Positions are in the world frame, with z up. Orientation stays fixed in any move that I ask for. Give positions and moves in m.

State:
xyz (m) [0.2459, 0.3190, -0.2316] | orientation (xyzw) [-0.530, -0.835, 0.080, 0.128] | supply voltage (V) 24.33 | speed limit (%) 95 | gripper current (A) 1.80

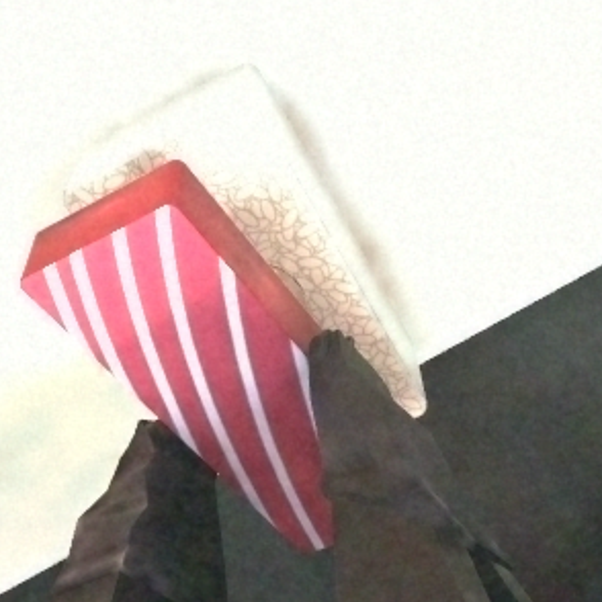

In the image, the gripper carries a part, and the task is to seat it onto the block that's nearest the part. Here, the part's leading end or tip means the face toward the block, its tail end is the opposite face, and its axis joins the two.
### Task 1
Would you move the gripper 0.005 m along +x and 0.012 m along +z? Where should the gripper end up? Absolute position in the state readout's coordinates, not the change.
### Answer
[0.2509, 0.3190, -0.2196]
